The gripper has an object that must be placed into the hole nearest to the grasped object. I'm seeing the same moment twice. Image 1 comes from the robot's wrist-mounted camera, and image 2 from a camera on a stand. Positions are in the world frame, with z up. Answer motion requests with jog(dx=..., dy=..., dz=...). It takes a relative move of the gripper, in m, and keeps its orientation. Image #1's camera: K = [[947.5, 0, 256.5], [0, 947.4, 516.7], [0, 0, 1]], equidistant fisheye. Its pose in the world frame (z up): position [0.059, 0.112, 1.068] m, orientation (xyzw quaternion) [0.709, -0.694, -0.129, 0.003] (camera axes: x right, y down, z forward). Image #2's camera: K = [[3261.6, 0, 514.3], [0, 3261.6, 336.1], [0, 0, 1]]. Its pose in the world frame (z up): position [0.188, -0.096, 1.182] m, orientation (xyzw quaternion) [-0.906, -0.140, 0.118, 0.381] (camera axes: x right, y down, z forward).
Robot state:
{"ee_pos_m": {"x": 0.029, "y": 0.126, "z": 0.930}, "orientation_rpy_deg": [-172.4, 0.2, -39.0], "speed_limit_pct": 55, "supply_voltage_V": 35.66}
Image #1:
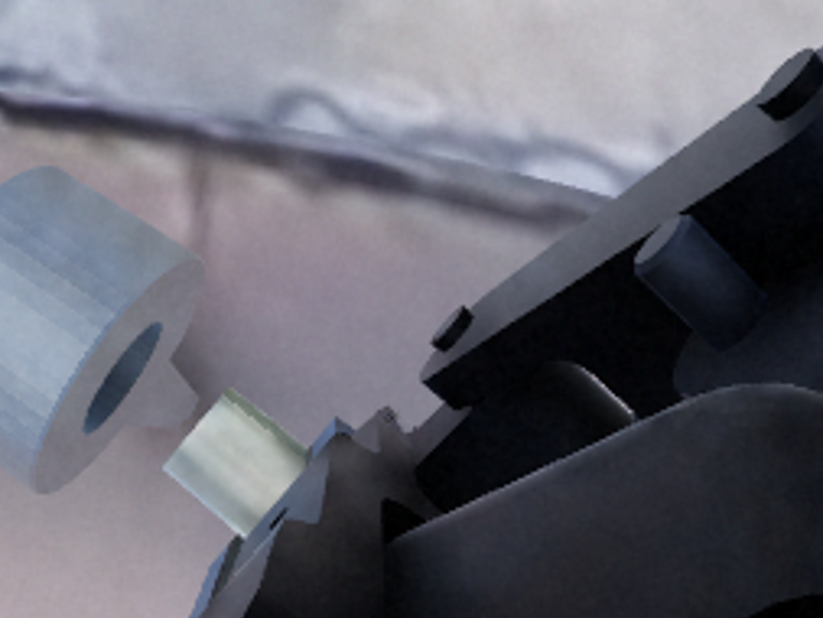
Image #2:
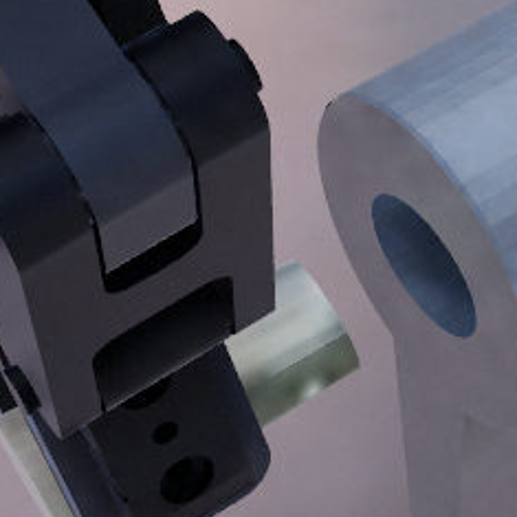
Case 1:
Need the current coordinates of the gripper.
{"x": 0.029, "y": 0.126, "z": 0.930}
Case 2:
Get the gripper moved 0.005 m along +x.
jog(dx=0.005, dy=0.000, dz=0.000)
